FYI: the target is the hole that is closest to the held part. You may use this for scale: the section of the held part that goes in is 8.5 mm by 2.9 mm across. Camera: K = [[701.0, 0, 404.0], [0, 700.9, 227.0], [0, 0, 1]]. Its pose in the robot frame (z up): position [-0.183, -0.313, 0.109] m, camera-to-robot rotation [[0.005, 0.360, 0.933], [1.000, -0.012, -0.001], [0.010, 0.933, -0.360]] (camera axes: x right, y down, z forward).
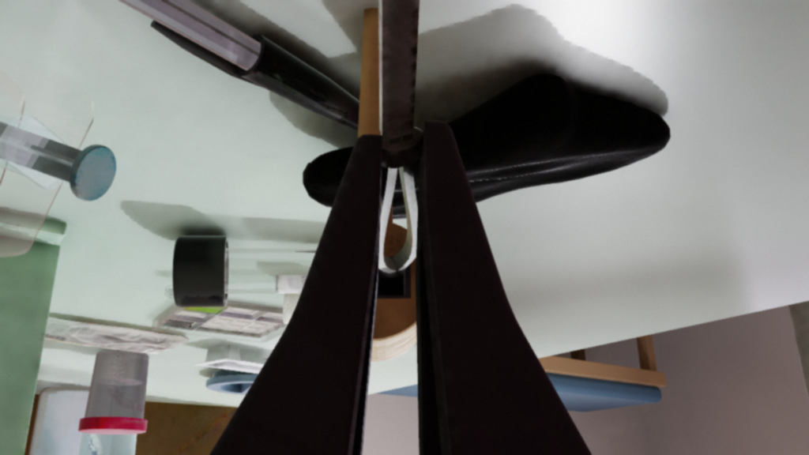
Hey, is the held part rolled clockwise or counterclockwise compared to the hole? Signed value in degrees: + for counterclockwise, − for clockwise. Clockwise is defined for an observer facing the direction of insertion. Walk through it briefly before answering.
Across its leading end, its midline runs from (381, 268) to (407, 260)
Matched to the hole, that would run from (381, 264) to (408, 264)
So it's rolled about 18° counterclockwise
Final answer: +18
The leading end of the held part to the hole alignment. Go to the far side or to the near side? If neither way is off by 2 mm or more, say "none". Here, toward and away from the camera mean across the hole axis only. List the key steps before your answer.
Leading end at (394, 264), hole at (372, 277)
Gap along the axis ≈ 7.5 mm
Pushed straight in, it lands at (394, 276)
Its miss has a component of 0.7 px to the far side
Scale that way ≈ 4.72 px/mm
Offset = 0.7 / 4.72 = 0.1 mm
Final answer: none
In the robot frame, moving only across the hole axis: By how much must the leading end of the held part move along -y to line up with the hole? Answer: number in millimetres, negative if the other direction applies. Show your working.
Move right ≈ -4.4 mm, along [0.02, 1.00, -0.03]
Move to the far side ≈ -0.1 mm, along [0.00, -0.03, -1.00]
y: -4.4 × 1.0 + -0.1 × -0.03 = -4.4 mm
Final answer: +4.4
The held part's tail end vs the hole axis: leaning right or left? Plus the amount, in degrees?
Right, 1°
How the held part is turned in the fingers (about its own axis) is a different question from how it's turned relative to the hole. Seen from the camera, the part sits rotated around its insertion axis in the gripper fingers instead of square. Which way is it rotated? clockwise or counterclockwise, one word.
counterclockwise
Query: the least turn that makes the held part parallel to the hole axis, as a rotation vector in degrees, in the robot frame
[0, 7, 0]
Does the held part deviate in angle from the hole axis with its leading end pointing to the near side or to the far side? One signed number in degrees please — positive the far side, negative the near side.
-7
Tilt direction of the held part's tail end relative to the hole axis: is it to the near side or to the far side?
Far side
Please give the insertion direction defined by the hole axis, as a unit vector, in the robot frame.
[1.00, -0.02, 0.00]
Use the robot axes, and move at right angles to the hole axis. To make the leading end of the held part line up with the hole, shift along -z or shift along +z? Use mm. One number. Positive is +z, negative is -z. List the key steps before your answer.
Move right ≈ -4.4 mm, along [0.02, 1.00, -0.03]
Move to the far side ≈ -0.1 mm, along [0.00, -0.03, -1.00]
z: -4.4 × -0.03 + -0.1 × -1.0 = 0.2 mm
Final answer: +0.2
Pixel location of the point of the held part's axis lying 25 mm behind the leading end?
(396, 198)
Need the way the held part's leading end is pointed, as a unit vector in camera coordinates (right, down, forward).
[-0.02, 0.48, 0.88]
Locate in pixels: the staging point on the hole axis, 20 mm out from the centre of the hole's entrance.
(370, 244)
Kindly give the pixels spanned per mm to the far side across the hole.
4.7
